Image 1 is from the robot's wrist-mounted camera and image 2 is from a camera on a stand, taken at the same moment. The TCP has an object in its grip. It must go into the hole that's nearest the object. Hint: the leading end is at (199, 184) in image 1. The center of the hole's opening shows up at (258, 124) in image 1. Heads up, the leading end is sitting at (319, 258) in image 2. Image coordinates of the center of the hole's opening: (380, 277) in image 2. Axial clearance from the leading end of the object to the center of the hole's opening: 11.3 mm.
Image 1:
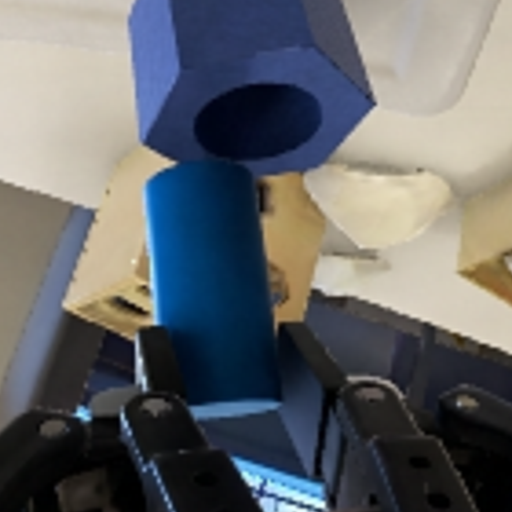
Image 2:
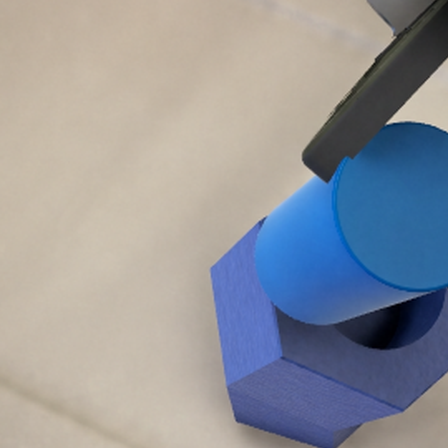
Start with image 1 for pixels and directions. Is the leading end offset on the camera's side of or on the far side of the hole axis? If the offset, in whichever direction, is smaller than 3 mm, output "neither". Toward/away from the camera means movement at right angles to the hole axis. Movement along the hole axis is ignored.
far side
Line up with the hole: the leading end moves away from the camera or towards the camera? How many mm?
7.0 mm towards
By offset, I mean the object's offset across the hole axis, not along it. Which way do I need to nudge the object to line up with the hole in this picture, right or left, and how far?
Right, 17.8 mm
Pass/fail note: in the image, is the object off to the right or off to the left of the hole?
Off to the left
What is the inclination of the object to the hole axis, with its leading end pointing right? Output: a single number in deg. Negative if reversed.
1
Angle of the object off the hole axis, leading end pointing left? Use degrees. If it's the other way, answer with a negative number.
-1
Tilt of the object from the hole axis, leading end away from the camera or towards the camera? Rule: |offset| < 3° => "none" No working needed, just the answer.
towards
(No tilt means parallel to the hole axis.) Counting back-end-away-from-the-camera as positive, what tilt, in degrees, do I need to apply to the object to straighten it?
-6 degrees
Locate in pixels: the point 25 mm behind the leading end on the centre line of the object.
(209, 275)
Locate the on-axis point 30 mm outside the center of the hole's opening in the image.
(277, 225)
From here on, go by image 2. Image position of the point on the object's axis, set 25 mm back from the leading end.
(354, 239)
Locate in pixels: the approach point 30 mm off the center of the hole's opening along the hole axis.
(434, 245)
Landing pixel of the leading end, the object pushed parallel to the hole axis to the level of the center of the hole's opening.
(303, 270)
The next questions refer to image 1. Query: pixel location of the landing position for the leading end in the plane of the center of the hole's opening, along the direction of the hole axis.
(194, 149)
